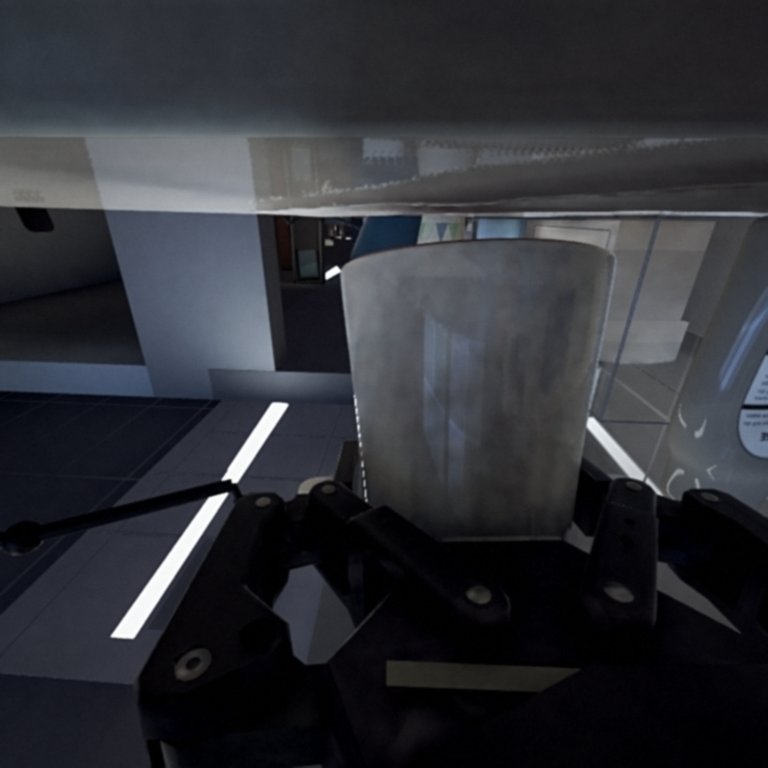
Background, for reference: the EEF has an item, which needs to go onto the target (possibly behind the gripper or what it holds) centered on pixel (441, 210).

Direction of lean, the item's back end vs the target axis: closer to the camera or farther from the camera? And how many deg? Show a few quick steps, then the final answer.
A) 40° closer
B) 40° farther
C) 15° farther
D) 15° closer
If it were straight, the item would be seen about 96° from end-on
It's seen about 81° from end-on
Its back end leans 96 - 81 = 15° closer to the camera, so its leading end points farther from the camera
Answer: D

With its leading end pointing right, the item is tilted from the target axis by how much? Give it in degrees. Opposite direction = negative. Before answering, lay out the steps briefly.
Leading end at (467, 267)
50 mm back along its center line: (464, 408)
If it were straight, that would be at (454, 396)
The difference has a component of 9.6 px right
At about 2.64 px/mm, that's 9.6 / 2.64 = 3.6 mm
Its back end leans asin(3.6 / 50) = 4° that way, so its leading end points left
Answer: -4

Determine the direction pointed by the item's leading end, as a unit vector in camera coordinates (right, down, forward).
[-0.01, -0.99, -0.15]

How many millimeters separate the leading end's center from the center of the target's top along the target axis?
17.8 mm

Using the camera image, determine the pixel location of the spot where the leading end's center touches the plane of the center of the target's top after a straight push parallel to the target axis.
(473, 211)

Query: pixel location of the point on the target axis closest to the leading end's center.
(437, 266)

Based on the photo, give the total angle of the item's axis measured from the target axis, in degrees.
16
